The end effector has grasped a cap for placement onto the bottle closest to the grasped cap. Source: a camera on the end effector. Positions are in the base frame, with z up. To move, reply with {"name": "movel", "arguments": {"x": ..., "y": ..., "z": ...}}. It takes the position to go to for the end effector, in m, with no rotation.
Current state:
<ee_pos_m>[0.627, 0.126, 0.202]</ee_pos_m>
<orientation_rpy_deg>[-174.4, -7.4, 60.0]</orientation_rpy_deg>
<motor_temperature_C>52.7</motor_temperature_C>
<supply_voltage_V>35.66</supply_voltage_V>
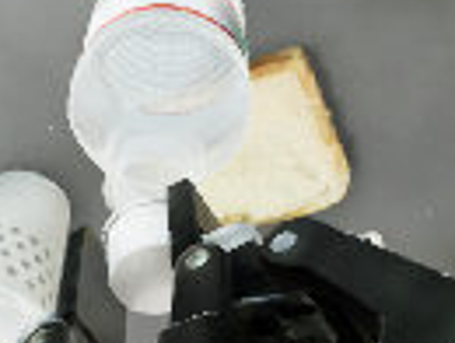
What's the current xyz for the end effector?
[0.627, 0.126, 0.202]
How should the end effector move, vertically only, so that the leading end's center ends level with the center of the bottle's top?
{"name": "movel", "arguments": {"x": 0.627, "y": 0.126, "z": 0.196}}
